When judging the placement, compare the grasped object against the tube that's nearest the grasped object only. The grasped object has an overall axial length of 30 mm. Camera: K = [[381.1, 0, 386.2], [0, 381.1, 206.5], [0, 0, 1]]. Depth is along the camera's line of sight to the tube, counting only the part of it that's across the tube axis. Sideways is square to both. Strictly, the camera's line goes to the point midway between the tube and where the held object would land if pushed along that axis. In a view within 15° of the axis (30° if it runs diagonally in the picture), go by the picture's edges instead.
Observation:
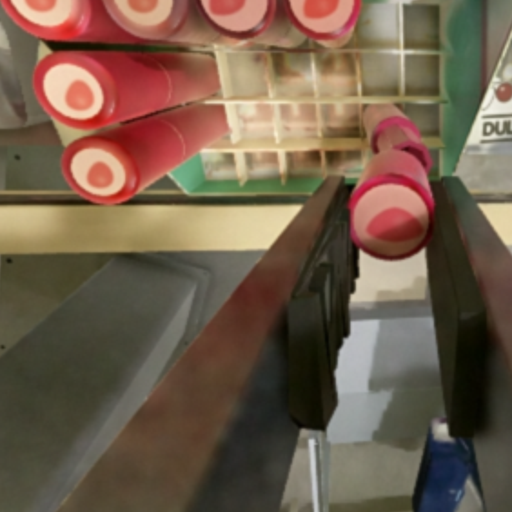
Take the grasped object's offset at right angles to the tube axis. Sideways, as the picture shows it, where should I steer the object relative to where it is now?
Further right
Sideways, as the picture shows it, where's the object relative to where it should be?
Too far left
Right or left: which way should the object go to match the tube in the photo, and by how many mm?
Right, 5.7 mm
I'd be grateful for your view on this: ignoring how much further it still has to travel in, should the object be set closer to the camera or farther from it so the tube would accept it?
closer
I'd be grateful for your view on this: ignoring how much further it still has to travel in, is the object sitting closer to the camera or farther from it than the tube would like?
farther
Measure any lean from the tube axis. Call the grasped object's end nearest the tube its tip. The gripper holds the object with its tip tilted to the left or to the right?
The tip is tilted to the right.
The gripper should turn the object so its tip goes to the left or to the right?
So the tip goes to the left.
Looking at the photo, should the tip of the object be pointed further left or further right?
It should be pointed further left.
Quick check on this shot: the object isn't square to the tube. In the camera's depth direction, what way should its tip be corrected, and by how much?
Toward the camera, 7.3°
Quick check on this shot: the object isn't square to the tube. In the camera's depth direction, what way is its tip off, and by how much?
Away from the camera, 7.3°
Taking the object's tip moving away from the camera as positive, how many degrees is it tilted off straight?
7.3°
